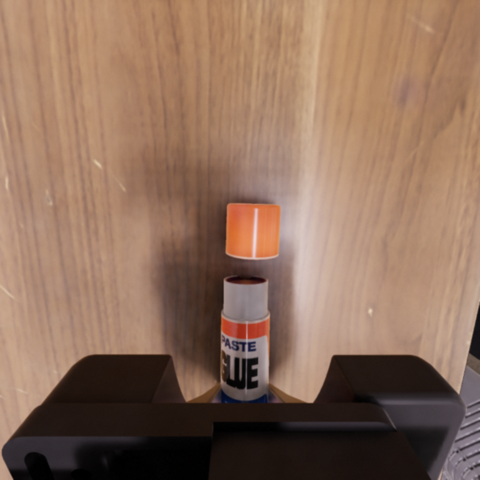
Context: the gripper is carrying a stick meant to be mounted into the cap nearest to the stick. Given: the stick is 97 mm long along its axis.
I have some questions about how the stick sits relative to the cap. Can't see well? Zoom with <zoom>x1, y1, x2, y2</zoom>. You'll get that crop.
<zoom>130, 130, 400, 400</zoom>
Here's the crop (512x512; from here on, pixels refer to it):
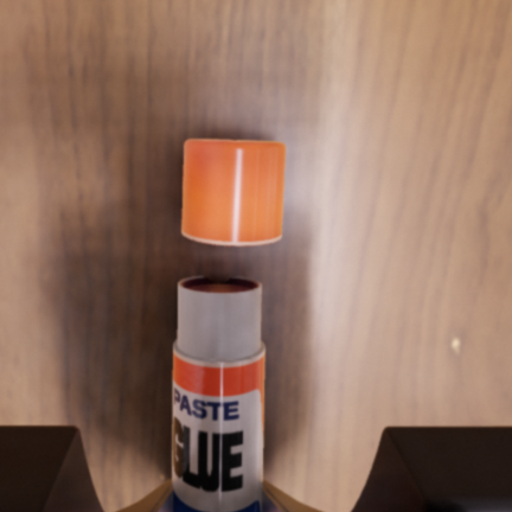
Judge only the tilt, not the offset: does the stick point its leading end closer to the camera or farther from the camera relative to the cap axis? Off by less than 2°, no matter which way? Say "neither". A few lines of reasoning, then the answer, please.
Leading end at (219, 283)
50 mm back along its center line: (217, 450)
If it were straight, that would be at (214, 438)
The difference has a component of 12.7 px closer to the camera
At about 2.26 px/mm, that's 12.7 / 2.26 = 5.6 mm
Its back end leans asin(5.6 / 50) = 6° that way, so its leading end points farther from the camera
So: farther
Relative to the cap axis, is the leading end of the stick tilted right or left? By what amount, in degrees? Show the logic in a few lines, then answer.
Leading end at (219, 283)
50 mm back along its center line: (217, 450)
If it were straight, that would be at (214, 438)
The difference has a component of 4.0 px right
At about 3.32 px/mm, that's 4.0 / 3.32 = 1.2 mm
Its back end leans asin(1.2 / 50) = 1° that way, so its leading end points left
So: left, 1°
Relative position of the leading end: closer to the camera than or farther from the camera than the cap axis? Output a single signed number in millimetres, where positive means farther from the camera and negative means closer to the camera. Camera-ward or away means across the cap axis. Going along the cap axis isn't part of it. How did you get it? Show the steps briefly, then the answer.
Leading end at (219, 283), cap at (231, 233)
Gap along the axis ≈ 15.6 mm
Pushed straight in, it lands at (221, 230)
Its miss has a component of 3.0 px farther from the camera
Scale that way ≈ 0.79 px/mm
Offset = 3.0 / 0.79 = 3.8 mm
So: +3.8
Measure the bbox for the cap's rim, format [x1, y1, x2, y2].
[185, 224, 278, 245]
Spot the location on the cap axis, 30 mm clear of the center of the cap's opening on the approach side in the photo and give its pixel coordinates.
(227, 336)
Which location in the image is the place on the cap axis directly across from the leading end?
(229, 288)
